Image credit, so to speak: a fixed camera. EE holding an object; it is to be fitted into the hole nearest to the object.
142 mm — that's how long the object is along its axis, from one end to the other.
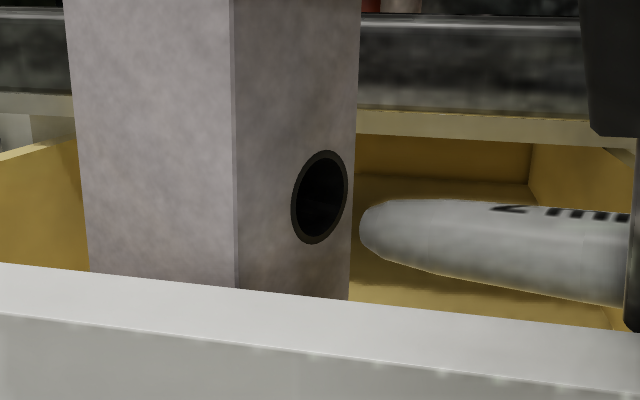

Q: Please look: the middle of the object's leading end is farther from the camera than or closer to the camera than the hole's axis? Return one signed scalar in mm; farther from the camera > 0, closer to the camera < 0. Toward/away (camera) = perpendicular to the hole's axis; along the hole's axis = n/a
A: 7.8
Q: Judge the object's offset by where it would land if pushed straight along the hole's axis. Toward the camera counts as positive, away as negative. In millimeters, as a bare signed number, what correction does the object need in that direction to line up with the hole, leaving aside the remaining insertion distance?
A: 7.8
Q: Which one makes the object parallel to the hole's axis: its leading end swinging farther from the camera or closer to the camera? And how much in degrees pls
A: Closer, 2°
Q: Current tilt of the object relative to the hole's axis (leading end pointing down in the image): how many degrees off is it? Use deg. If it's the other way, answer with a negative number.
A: 6
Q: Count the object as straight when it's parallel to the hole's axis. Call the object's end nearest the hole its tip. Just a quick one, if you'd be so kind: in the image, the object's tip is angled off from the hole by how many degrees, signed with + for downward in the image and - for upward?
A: +6°
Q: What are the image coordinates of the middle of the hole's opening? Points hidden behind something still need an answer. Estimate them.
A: (321, 197)
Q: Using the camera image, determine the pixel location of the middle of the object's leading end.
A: (368, 226)
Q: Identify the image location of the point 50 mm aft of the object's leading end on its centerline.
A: (580, 254)
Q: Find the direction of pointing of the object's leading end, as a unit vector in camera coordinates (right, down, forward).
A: [-0.82, -0.09, 0.57]
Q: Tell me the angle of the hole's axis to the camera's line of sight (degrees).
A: 57°
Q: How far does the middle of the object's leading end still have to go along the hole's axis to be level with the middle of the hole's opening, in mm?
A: 11.1 mm
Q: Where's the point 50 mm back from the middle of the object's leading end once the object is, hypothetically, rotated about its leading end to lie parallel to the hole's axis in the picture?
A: (577, 278)
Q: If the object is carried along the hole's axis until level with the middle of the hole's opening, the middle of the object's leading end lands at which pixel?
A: (332, 217)
